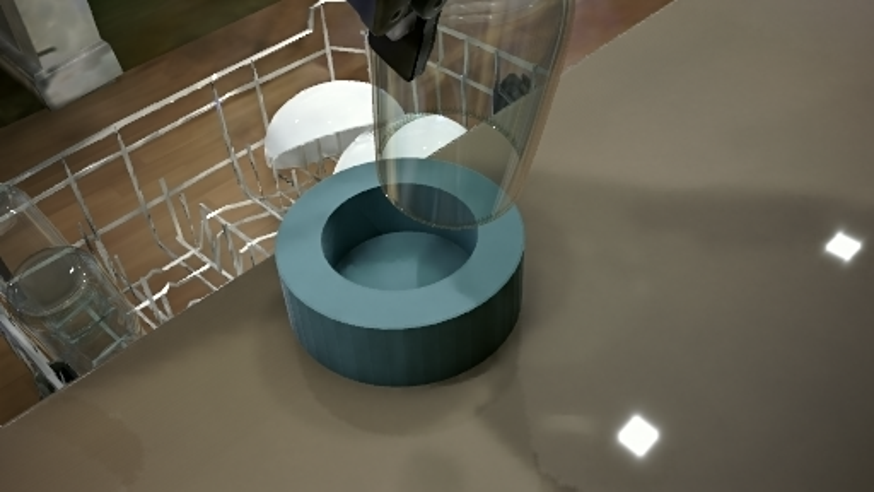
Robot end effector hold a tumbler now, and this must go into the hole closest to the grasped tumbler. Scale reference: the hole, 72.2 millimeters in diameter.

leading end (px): x=451, y=168
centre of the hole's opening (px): x=399, y=233
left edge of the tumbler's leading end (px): x=376, y=168
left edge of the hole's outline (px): x=320, y=238
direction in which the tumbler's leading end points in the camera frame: [-0.07, 0.54, 0.84]
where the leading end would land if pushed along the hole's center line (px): x=453, y=221
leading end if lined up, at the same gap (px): x=394, y=179
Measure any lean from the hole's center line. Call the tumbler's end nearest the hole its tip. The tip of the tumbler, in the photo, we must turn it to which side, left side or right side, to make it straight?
right
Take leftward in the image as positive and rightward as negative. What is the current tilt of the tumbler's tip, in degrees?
5.5°
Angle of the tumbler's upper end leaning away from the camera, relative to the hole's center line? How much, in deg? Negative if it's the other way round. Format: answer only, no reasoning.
-13.7
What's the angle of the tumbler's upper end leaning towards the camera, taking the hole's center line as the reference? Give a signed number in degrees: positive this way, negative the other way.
+13.7
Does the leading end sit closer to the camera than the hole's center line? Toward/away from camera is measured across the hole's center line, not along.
no
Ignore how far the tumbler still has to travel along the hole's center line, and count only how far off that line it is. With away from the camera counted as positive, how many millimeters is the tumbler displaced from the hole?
5 mm
